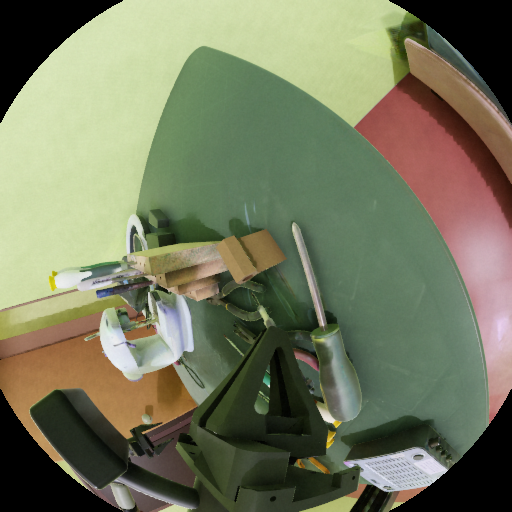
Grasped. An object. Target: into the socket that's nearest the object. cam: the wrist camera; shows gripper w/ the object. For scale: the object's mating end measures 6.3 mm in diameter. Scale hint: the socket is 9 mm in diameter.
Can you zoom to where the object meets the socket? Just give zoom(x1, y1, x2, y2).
zoom(190, 240, 290, 340)
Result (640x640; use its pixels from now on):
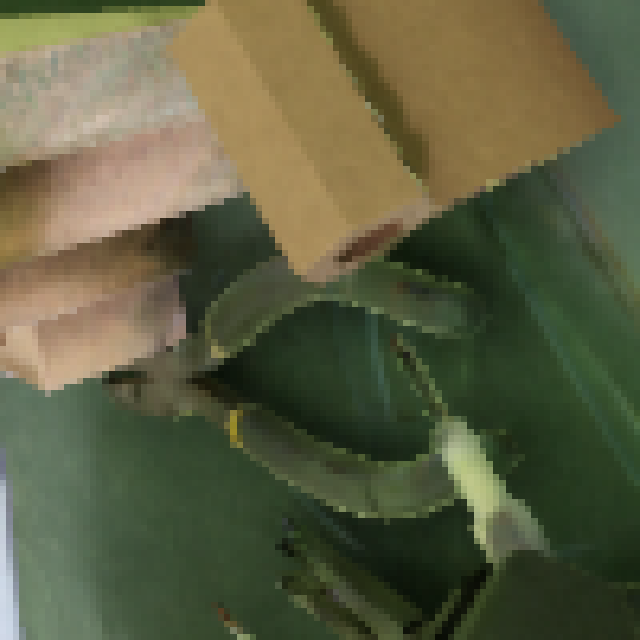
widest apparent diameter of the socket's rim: 82 px
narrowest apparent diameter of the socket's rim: 18 px
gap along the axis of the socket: 10 mm
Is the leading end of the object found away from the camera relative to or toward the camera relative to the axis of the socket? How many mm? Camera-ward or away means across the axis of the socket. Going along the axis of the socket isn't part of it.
Unclear from this view: probably between 7 mm toward and 7 mm away. I'd look again from closer, or from another side.
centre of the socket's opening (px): (369, 243)
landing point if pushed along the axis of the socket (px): (350, 263)
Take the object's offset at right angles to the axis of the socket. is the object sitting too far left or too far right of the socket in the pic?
too far left
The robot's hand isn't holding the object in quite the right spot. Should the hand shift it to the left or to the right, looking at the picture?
It should shift it to the right.
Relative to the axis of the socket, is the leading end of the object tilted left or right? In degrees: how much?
right, 2°
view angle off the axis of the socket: 78°
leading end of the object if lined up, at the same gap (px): (414, 315)
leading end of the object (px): (393, 334)
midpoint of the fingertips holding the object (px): (546, 573)
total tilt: 2°
